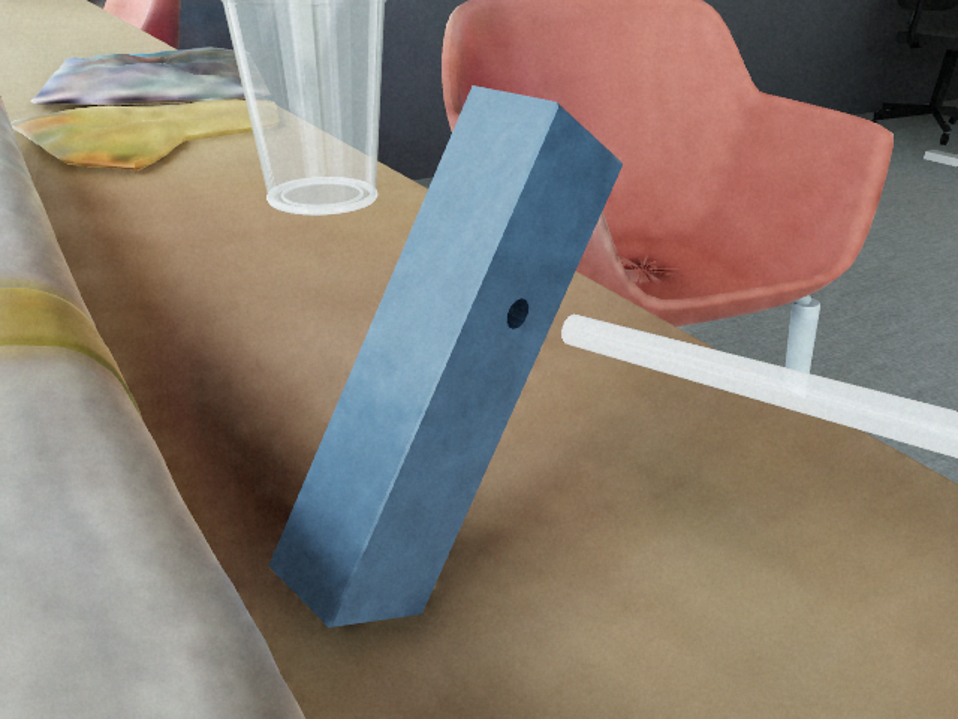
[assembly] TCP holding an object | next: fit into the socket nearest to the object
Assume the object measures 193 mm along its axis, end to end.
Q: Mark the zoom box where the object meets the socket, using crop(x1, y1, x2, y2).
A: crop(470, 160, 750, 440)
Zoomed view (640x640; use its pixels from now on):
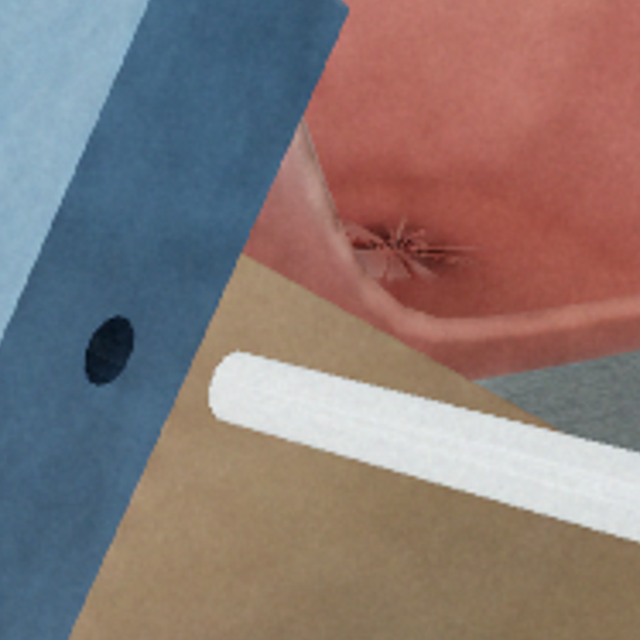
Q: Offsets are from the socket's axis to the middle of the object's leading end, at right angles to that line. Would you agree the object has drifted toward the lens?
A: Yes
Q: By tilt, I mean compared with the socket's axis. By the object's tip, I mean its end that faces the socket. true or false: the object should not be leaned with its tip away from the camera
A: true
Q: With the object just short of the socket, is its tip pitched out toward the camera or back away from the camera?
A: Back away from the camera
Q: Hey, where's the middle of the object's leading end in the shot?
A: [232, 386]
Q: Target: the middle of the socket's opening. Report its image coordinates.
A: [109, 351]
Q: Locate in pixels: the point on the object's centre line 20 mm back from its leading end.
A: [438, 442]
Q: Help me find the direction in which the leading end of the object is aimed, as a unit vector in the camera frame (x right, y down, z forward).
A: [-0.69, -0.24, 0.68]
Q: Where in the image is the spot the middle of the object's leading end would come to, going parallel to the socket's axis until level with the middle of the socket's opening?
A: [104, 330]
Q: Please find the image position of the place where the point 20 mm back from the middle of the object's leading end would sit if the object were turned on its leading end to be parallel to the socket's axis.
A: [436, 476]
